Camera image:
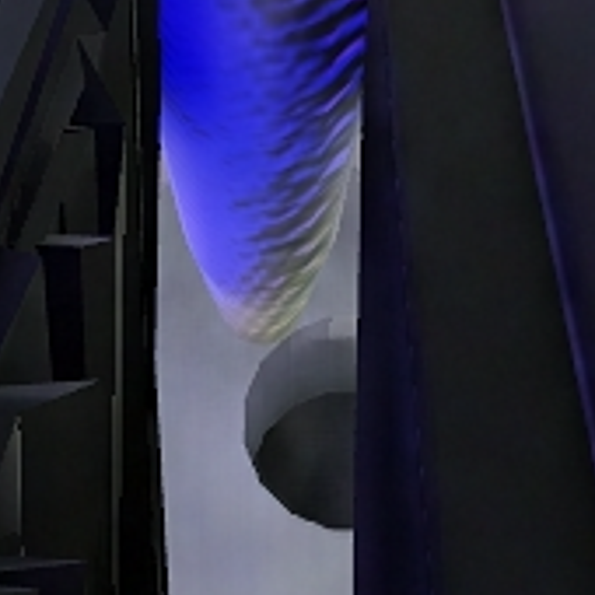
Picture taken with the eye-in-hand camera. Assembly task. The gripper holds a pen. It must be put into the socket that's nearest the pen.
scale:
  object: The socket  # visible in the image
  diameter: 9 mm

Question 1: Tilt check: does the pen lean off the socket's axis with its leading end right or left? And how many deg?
0°
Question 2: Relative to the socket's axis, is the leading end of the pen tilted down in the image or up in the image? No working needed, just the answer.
Down
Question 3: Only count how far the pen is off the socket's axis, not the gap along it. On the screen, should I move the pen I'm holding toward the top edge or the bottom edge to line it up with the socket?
bottom
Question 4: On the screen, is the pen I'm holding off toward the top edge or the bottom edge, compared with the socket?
top
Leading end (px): (262, 311)
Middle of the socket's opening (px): (352, 421)
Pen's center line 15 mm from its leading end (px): (260, 158)
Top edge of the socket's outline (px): (352, 313)
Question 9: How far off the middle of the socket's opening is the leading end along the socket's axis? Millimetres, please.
Can't tell exactly from nearly end-on: about 0 to 7 mm. A side view would help.
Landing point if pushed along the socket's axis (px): (263, 333)
